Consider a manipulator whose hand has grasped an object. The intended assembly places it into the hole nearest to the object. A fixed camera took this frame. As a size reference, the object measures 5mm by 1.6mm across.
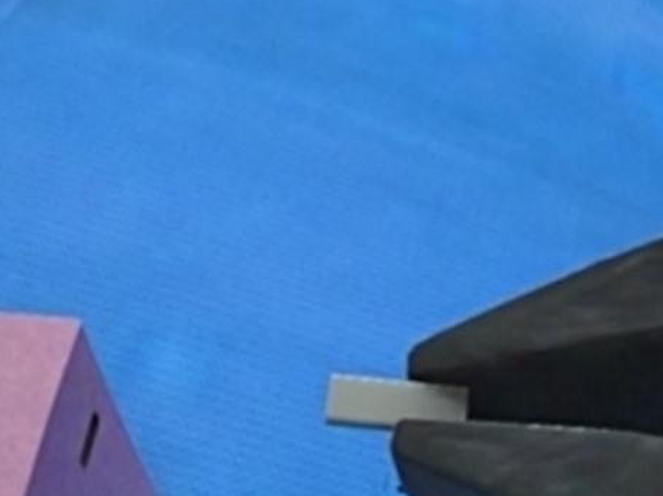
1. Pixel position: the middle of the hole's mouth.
(89, 440)
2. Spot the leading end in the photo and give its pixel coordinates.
(328, 399)
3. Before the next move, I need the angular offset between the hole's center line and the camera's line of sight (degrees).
69°
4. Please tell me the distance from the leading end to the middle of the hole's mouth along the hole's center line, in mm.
23.8 mm
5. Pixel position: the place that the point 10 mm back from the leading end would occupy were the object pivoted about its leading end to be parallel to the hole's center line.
(433, 411)
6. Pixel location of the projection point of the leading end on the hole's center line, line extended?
(322, 466)
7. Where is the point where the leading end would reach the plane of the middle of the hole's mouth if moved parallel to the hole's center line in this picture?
(94, 374)
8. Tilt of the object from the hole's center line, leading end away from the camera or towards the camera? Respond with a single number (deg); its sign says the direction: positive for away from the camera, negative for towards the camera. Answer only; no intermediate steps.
1
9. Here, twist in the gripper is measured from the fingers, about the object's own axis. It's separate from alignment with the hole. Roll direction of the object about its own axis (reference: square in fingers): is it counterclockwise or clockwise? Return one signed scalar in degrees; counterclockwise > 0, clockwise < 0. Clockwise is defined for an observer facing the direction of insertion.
0
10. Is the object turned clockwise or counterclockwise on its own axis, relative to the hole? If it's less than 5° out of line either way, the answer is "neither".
counterclockwise
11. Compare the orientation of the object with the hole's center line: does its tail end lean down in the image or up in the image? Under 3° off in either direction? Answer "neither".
neither
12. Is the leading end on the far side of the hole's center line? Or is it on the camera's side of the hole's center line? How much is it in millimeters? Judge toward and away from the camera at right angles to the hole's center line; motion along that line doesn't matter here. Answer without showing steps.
camera's side, 0.8 mm
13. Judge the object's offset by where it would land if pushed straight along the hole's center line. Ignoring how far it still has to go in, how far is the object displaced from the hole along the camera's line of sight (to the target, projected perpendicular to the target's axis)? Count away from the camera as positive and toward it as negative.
-0.8 mm
